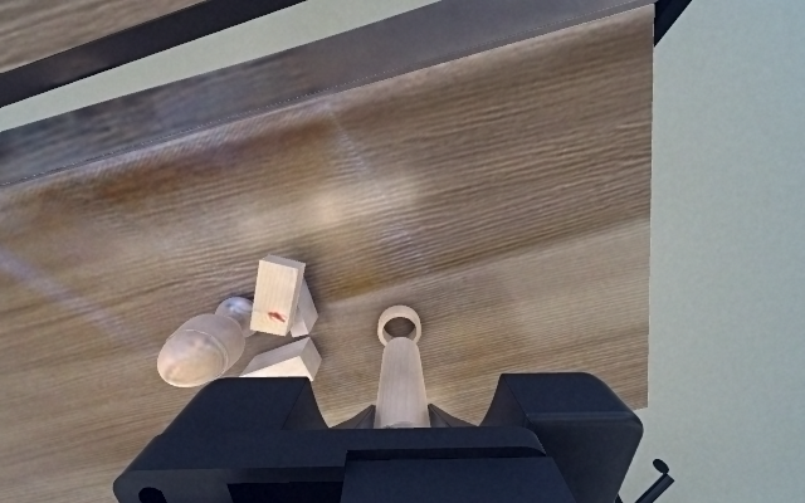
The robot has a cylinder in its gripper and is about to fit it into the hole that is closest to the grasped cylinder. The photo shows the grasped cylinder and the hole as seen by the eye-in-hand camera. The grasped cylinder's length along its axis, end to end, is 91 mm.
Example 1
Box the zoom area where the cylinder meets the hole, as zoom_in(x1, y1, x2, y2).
zoom_in(280, 283, 500, 503)
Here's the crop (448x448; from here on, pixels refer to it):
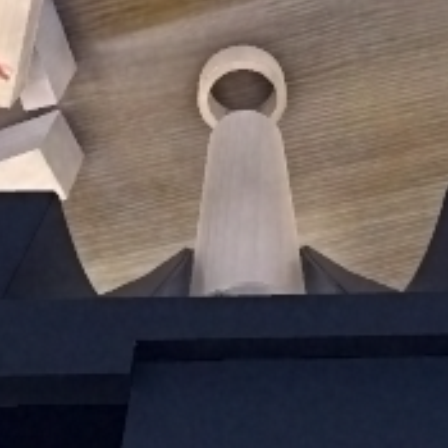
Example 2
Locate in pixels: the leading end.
(245, 145)
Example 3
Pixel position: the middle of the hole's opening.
(242, 100)
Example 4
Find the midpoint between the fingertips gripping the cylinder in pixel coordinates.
(242, 260)
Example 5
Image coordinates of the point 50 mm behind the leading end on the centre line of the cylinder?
(246, 226)
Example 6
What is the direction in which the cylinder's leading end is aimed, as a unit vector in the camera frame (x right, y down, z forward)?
[-0.01, -0.10, 1.00]
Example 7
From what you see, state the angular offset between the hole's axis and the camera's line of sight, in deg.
34 degrees
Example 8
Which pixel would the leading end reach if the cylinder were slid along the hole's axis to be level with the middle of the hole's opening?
(243, 100)
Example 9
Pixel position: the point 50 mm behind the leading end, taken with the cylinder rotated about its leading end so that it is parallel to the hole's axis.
(251, 251)
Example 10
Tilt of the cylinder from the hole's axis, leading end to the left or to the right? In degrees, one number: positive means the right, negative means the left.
1
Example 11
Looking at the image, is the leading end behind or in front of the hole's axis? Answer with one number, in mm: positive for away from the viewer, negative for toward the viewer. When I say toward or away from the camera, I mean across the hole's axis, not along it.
0.0
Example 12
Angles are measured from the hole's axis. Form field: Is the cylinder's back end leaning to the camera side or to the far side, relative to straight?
The back end leans 10° to the camera side.
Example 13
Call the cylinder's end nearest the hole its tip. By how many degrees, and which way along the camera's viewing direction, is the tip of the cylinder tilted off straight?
10° away from the camera
